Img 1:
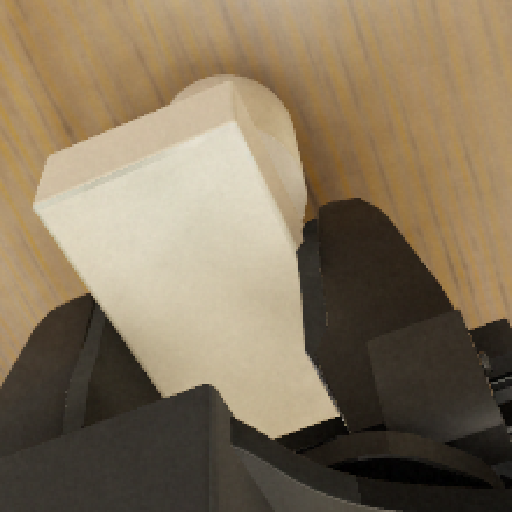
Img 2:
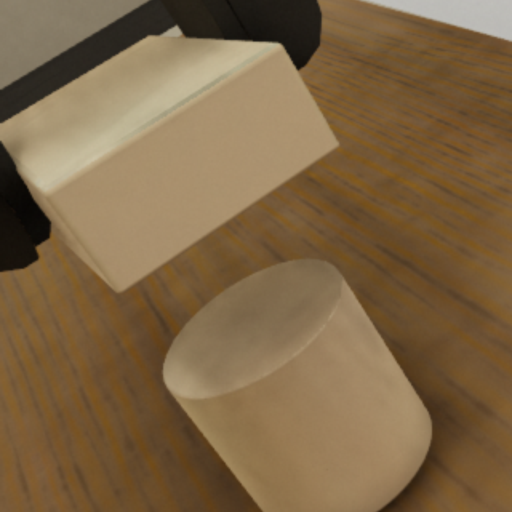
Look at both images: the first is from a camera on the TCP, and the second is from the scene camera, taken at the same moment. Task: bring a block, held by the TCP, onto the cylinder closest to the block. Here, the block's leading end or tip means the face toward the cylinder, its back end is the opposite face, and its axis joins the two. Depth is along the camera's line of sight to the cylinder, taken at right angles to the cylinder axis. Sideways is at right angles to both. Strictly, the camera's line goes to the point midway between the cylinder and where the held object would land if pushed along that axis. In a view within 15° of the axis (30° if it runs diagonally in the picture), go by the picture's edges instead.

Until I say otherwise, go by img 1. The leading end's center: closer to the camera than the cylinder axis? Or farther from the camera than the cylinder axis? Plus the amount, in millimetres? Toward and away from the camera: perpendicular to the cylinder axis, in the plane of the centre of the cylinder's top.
farther, 1.6 mm
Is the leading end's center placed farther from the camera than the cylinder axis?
yes
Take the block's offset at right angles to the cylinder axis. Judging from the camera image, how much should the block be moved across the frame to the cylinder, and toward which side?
0.8 mm toward the right
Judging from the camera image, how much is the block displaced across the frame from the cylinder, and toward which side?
0.8 mm toward the left
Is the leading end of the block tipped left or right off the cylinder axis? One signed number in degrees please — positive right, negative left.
-1
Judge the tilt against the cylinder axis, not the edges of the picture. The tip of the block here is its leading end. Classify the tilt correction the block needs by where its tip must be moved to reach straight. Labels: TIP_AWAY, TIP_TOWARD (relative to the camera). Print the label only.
TIP_AWAY
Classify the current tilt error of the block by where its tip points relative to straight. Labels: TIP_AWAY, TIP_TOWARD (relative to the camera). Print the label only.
TIP_TOWARD
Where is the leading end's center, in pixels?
(224, 271)
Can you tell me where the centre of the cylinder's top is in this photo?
(229, 199)
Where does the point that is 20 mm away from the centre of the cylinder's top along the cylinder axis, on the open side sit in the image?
(229, 251)
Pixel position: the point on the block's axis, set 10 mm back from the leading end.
(225, 309)
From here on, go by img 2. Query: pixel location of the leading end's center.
(168, 185)
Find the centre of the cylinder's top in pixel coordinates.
(251, 323)
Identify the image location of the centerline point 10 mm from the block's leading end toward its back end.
(126, 123)
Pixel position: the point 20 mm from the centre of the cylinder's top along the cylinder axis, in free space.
(176, 214)
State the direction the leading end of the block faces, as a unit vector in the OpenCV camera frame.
[0.43, 0.81, 0.39]
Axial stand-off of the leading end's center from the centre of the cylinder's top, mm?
23.8 mm
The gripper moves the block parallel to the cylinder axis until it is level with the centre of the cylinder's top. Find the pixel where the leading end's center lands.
(256, 315)
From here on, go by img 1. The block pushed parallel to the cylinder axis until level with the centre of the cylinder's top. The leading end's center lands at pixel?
(224, 207)
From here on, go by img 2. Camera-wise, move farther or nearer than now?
Nearer
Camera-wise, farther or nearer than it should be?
Farther
